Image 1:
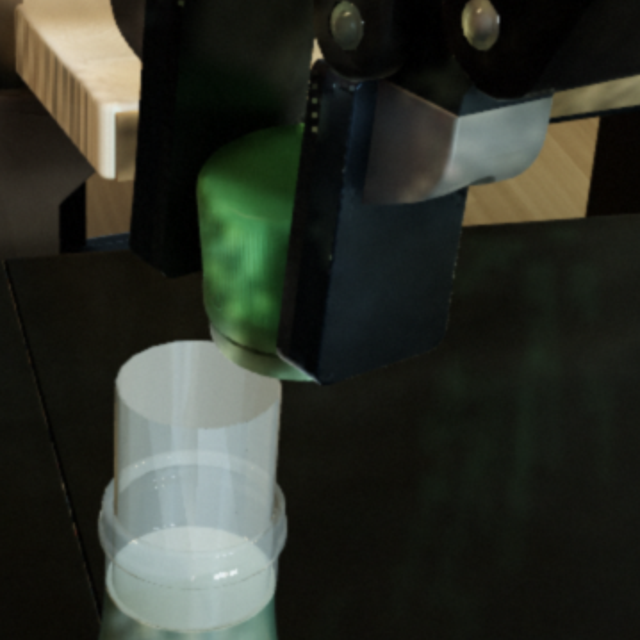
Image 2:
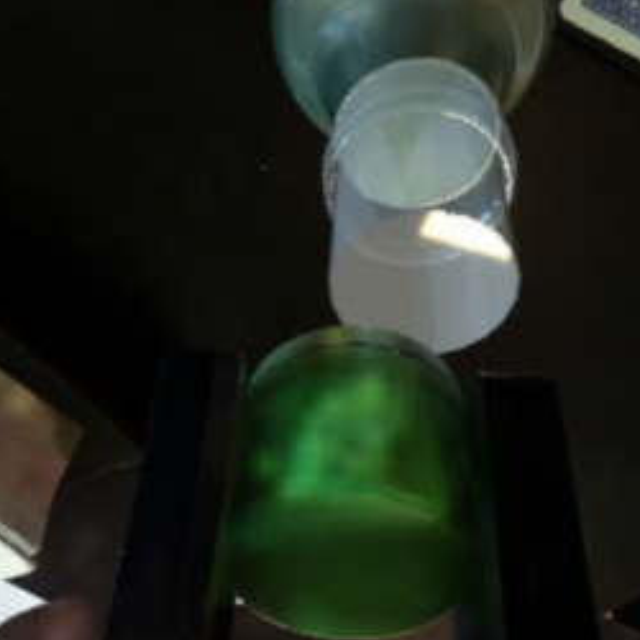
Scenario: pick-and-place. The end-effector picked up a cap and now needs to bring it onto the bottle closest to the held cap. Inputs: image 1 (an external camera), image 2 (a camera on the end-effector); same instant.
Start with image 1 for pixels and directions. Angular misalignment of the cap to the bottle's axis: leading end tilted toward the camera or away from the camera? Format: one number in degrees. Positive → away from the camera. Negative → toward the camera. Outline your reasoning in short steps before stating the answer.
Leading end at [309, 322]
10 mm back along its center line: [305, 257]
If it were straight, that would be at [313, 253]
The difference has a component of 3.4 px toward the camera
At about 3.85 px/mm, that's 3.4 / 3.85 = 0.9 mm
Its back end leans asin(0.9 / 10) = 5° that way, so its leading end points away from the camera
So: 5
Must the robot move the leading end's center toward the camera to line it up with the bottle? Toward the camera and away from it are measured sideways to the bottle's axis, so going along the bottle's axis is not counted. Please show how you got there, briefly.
Image 1: leading end at [309, 322], bottle at [198, 382]
Image 2: leading end at [353, 412], bottle at [423, 290]
Let g be the gap along the axis, d the offset away from image 1's camera, and s the offset to the right in image 1
s ≈ 13.5 mm
In image 1 it looks 8.0 mm out along the axis: 0.84 g + 0.54 d - 0.02 s = 8.0
In image 2 it looks -8.8 mm across the axis (right is positive): 0.63 d - 0.77 s = -8.8
Solving: g = 8.2 mm, d = 2.5 mm
So: Yes
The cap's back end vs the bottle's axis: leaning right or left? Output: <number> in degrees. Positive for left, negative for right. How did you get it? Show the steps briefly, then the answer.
Leading end at [309, 322]
10 mm back along its center line: [305, 257]
If it were straight, that would be at [313, 253]
The difference has a component of 8.3 px left
At about 8.06 px/mm, that's 8.3 / 8.06 = 1.0 mm
Its back end leans asin(1.0 / 10) = 6° that way, so its leading end points right
So: 6
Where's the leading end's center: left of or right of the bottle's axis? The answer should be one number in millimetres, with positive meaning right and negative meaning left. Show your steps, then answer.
Leading end at [309, 322], bottle at [198, 382]
Gap along the axis ≈ 8.2 mm
Pushed straight on, it lands at [305, 376]
Its miss has a component of 105.8 px right
Scale that way ≈ 7.83 px/mm
Offset = 105.8 / 7.83 = 13.5 mm
So: 13.5
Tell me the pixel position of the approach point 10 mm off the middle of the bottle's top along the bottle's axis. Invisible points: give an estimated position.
[201, 314]
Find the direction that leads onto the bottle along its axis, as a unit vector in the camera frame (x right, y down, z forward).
[-0.10, 0.87, 0.49]
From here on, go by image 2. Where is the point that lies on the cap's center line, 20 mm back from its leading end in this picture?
[349, 551]
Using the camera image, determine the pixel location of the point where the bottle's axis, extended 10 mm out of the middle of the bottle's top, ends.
[427, 354]
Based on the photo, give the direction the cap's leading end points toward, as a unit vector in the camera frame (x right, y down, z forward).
[0.05, -0.66, 0.75]
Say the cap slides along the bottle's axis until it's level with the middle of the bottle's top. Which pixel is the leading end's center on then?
[354, 361]
